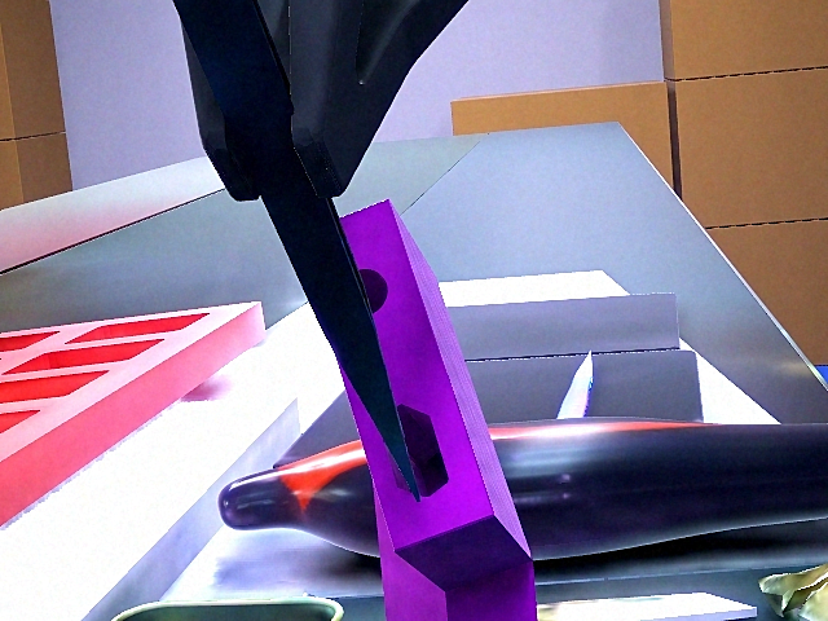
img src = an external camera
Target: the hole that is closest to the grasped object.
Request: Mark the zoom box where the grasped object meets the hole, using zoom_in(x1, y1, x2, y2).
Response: zoom_in(200, 251, 570, 621)
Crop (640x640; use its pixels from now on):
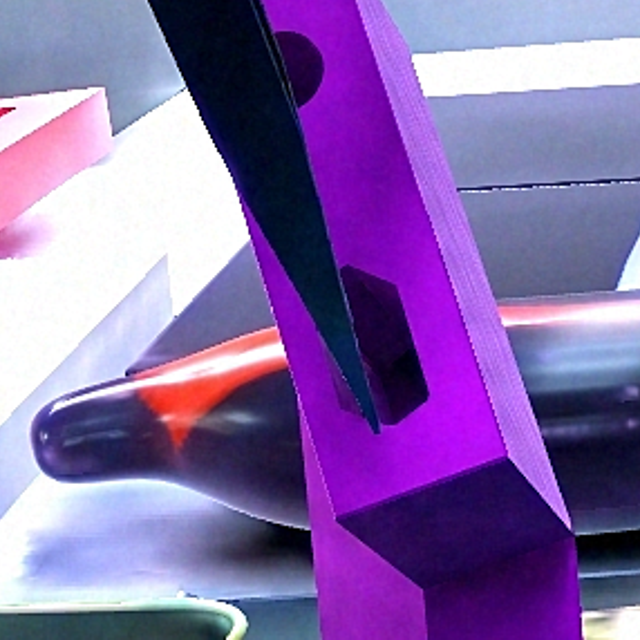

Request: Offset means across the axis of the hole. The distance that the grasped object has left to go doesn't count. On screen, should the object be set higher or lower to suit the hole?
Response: higher

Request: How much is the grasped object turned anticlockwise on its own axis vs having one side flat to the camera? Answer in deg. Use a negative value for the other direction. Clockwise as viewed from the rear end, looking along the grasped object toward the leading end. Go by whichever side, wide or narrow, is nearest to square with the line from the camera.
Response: -6

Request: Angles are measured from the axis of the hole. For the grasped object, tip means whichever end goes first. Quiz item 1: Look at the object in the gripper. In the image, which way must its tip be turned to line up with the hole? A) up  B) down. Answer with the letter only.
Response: A

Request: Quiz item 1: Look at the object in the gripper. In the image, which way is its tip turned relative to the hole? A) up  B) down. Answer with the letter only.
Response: B

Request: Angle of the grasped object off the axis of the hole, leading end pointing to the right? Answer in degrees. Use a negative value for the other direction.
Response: -1

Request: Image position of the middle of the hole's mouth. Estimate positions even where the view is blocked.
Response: (367, 344)

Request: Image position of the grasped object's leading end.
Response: (363, 376)

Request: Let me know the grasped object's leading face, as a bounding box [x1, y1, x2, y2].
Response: [343, 319, 384, 435]

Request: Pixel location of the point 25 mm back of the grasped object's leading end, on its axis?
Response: (309, 246)

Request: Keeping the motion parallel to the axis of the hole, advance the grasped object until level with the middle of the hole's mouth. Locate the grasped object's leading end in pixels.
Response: (385, 399)

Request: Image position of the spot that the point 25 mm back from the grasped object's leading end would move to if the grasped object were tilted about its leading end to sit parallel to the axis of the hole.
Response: (301, 312)

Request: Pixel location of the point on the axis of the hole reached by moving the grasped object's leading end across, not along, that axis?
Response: (345, 320)
